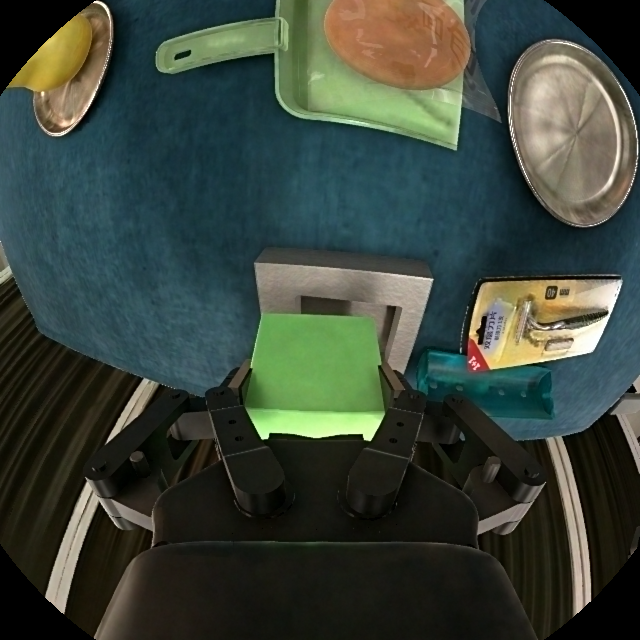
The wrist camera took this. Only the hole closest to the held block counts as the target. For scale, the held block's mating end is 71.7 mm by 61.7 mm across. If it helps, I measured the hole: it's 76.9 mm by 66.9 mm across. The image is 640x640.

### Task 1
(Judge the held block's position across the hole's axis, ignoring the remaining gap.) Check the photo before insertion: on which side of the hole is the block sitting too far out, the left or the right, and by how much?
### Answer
The left, 19.3 mm
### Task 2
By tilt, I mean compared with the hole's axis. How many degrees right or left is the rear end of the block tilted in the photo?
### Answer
6° right.
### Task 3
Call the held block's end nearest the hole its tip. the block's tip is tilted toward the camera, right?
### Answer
yes
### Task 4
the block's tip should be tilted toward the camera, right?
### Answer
no
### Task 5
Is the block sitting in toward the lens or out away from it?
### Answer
in
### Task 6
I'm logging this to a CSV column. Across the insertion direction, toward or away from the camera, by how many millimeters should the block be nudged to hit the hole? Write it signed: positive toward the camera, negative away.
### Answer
-5.6
